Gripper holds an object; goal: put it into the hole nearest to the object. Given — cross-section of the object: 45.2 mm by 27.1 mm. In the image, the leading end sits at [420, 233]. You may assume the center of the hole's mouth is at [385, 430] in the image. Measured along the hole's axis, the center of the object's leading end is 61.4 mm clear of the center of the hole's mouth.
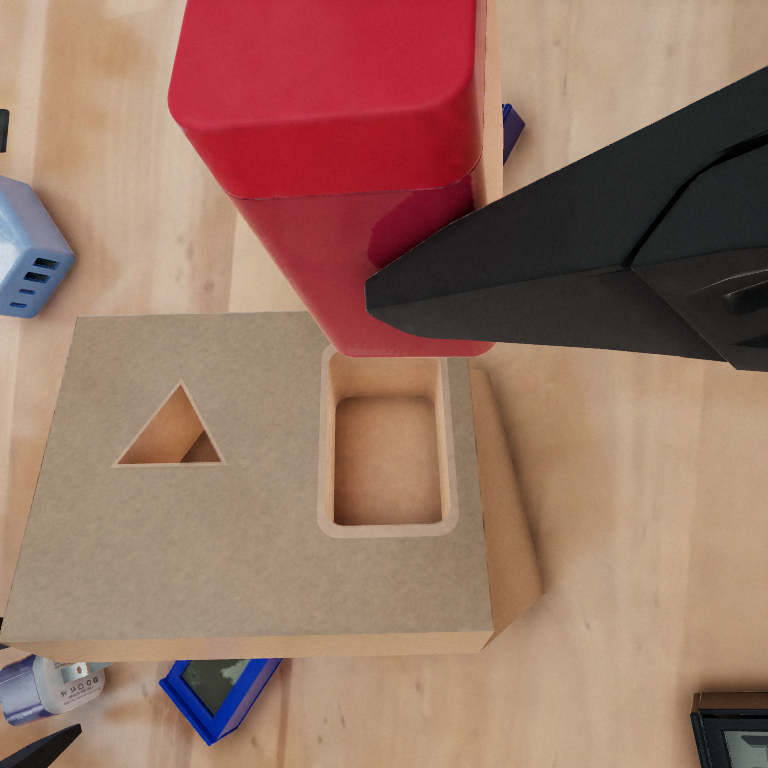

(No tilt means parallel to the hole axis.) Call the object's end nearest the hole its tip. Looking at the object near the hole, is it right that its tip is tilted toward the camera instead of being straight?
No

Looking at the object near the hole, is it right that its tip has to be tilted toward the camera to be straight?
Yes

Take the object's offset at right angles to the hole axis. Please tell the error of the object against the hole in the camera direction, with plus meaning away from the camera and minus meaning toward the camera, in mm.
+7.0 mm

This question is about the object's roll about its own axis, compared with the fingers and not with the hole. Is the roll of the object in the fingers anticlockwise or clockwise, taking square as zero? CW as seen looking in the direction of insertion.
Clockwise

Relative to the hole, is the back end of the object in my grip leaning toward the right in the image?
No

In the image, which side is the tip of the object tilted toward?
Right

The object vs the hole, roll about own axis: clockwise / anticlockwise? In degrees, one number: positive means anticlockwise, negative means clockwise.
-6

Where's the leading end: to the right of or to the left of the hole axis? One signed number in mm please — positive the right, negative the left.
6.1
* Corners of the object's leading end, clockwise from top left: [352, 128], [503, 115], [500, 359], [329, 360]
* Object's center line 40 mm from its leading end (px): [367, 46]
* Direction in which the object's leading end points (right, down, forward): [0.20, 0.32, 0.93]
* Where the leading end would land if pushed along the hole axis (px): [411, 405]
